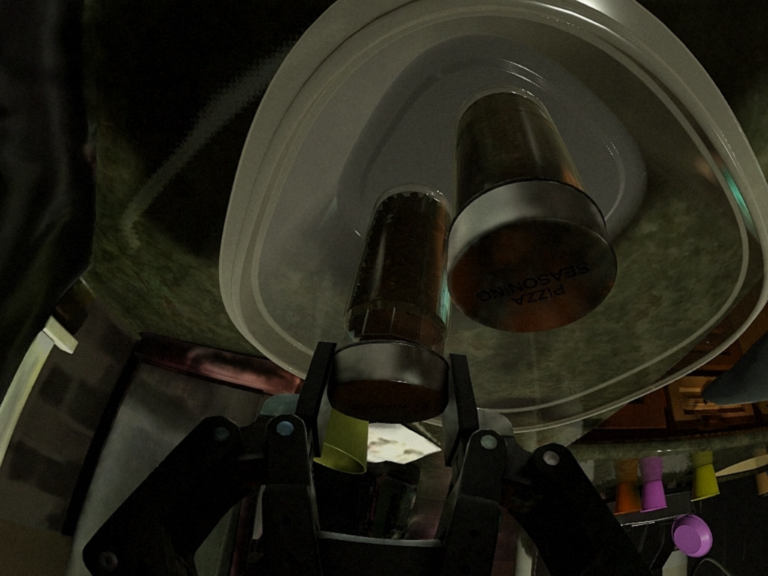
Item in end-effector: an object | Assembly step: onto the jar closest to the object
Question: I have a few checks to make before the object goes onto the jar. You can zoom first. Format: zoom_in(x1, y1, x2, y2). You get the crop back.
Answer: zoom_in(330, 320, 510, 500)
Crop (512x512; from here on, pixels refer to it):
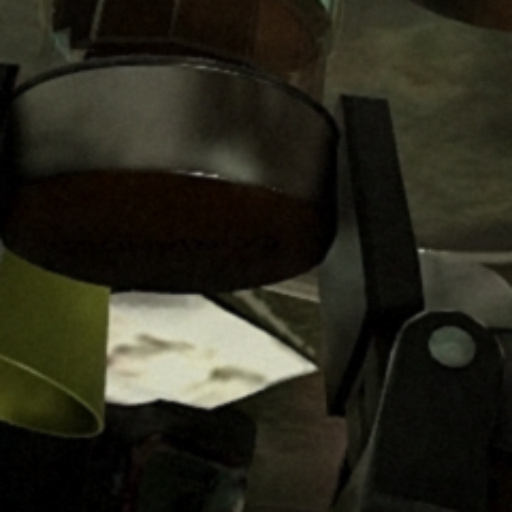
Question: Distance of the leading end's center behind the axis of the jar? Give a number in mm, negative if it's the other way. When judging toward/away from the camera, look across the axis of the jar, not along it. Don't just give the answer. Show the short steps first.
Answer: Leading end at (167, 140), jar at (172, 115)
Gap along the axis ≈ 2.0 mm
Pushed straight on, it lands at (170, 126)
Its miss has a component of 11.4 px away from the viewer
Scale that way ≈ 3.48 px/mm
Offset = 11.4 / 3.48 = 3.3 mm
Answer: 3.3
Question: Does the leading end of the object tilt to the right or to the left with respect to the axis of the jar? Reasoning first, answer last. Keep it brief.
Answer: Leading end at (167, 140)
10 mm back along its center line: (162, 210)
If it were straight, that would be at (155, 210)
The difference has a component of 6.3 px to the right
At about 8.01 px/mm, that's 6.3 / 8.01 = 0.8 mm
Its tail end leans asin(0.8 / 10) = 5° that way, so its leading end points to the left
Answer: left
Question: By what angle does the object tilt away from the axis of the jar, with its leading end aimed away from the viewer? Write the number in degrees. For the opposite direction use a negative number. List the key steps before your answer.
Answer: If it were straight, the object would be seen about 64° from end-on
It's seen about 64° from end-on
Its tail end leans 64 - 64 = 0°
Answer: 0
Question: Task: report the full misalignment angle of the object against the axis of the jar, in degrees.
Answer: 5°
